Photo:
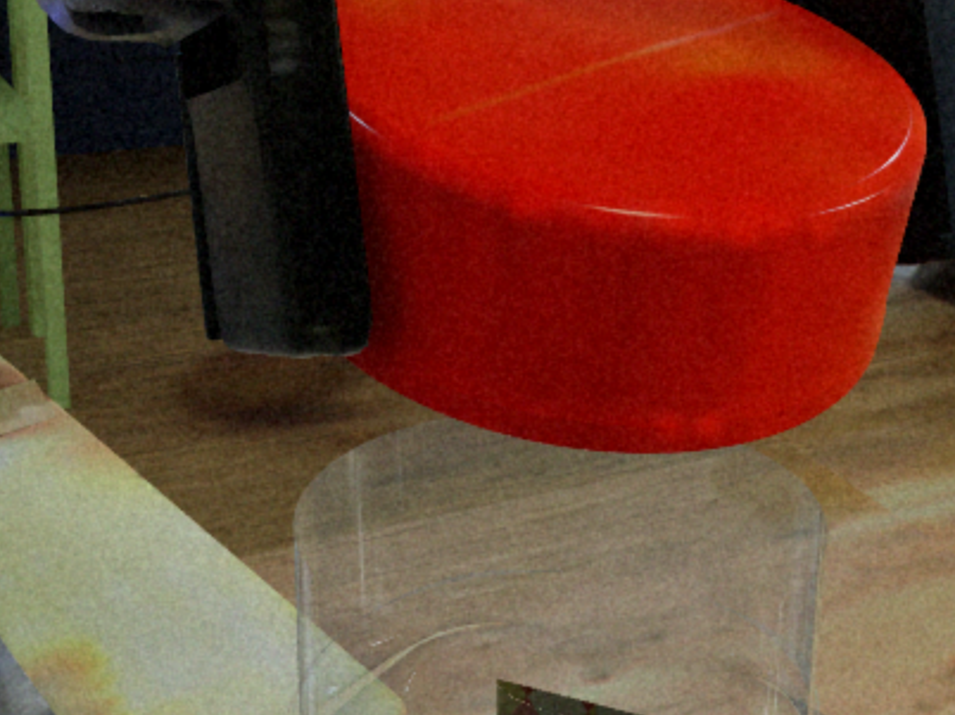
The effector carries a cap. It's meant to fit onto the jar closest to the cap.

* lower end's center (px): x=586, y=274
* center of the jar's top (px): x=565, y=510
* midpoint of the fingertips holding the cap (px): x=625, y=341
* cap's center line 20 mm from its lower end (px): x=621, y=82
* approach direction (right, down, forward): [-0.04, 0.95, 0.30]
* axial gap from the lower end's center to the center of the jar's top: 22.0 mm
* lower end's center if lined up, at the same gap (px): x=573, y=290
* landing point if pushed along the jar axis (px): x=578, y=488
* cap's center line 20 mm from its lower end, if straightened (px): x=594, y=63

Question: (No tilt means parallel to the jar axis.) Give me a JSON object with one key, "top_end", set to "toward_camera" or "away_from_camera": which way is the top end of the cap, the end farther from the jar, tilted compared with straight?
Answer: {"top_end": "toward_camera"}

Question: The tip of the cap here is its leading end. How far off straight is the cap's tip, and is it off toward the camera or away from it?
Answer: 13°, away from the camera

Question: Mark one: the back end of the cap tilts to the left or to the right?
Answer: right

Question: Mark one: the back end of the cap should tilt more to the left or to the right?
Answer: left

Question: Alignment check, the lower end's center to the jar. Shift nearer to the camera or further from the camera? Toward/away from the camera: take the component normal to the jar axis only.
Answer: nearer

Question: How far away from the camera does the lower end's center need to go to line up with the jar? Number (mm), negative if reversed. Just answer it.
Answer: -4.7
